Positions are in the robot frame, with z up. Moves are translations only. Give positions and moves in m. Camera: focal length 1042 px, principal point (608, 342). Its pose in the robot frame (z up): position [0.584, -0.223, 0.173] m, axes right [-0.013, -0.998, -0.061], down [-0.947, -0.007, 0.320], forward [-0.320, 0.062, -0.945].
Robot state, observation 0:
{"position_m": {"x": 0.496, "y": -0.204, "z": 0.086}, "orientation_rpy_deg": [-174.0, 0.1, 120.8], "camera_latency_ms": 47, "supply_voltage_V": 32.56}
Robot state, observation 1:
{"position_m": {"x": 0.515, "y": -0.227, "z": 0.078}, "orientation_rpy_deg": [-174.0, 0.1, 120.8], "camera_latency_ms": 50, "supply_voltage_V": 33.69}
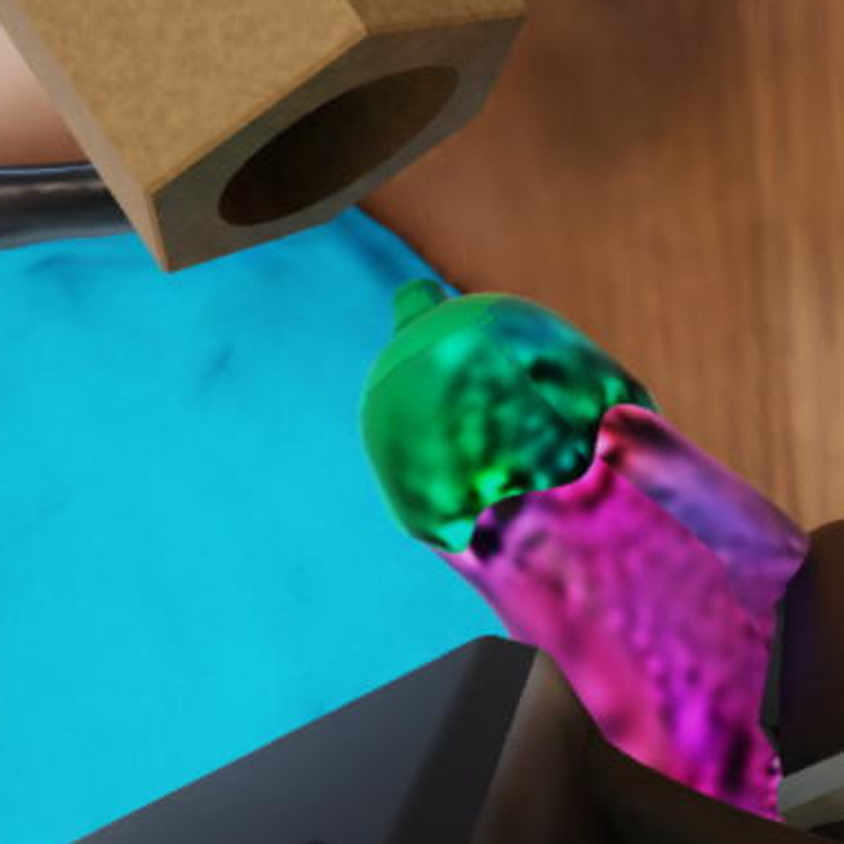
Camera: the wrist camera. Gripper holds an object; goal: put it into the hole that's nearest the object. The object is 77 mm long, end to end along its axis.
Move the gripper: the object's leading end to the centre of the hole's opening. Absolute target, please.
{"x": 0.527, "y": -0.219, "z": 0.068}

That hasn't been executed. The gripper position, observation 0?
{"x": 0.496, "y": -0.204, "z": 0.086}

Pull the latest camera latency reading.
50 ms
